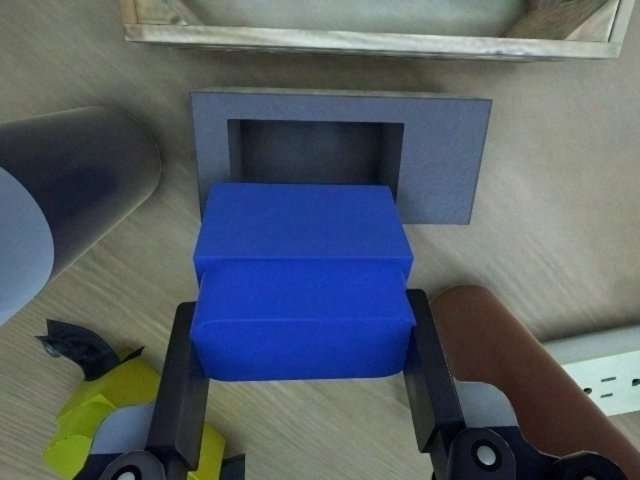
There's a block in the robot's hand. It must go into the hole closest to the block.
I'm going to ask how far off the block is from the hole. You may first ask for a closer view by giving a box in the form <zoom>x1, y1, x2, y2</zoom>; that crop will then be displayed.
<zoom>100, 10, 490, 400</zoom>
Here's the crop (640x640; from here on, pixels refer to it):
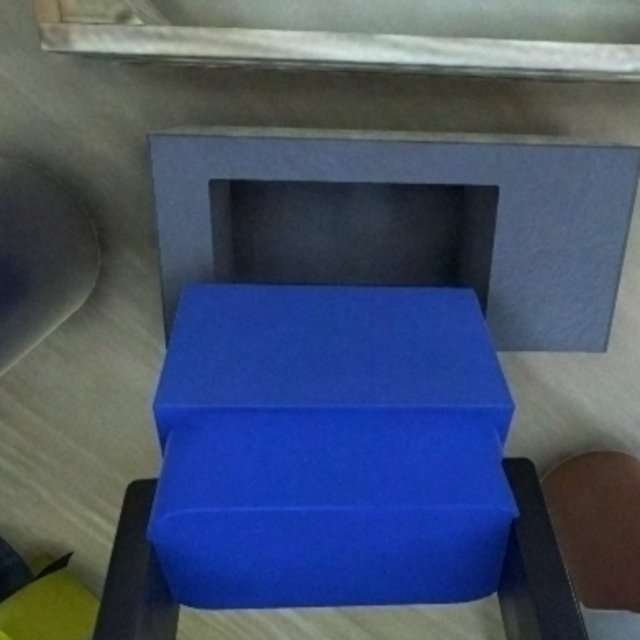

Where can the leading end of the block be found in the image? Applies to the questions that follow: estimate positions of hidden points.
[329, 342]

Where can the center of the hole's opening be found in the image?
[354, 254]

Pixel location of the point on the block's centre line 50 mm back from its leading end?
[337, 520]

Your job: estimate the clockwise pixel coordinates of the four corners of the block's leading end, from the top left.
[183, 283], [474, 288], [453, 393], [198, 392]

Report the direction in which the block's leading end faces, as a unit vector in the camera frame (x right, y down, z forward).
[-0.06, -0.65, 0.76]

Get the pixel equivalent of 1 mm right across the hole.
4.4

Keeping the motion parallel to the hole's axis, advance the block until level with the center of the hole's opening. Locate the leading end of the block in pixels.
[329, 335]

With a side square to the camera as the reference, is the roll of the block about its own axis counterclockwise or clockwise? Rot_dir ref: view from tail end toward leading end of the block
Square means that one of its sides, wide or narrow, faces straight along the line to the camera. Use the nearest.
clockwise

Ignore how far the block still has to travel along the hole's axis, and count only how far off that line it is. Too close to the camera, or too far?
Too far.

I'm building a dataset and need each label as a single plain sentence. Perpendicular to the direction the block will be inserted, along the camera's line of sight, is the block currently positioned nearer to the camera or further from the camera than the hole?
It is positioned further from the camera.

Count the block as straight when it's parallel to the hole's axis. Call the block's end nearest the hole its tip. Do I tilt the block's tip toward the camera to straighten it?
No.

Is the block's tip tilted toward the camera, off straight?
Yes.

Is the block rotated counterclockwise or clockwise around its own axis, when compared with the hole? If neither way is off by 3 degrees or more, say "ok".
ok
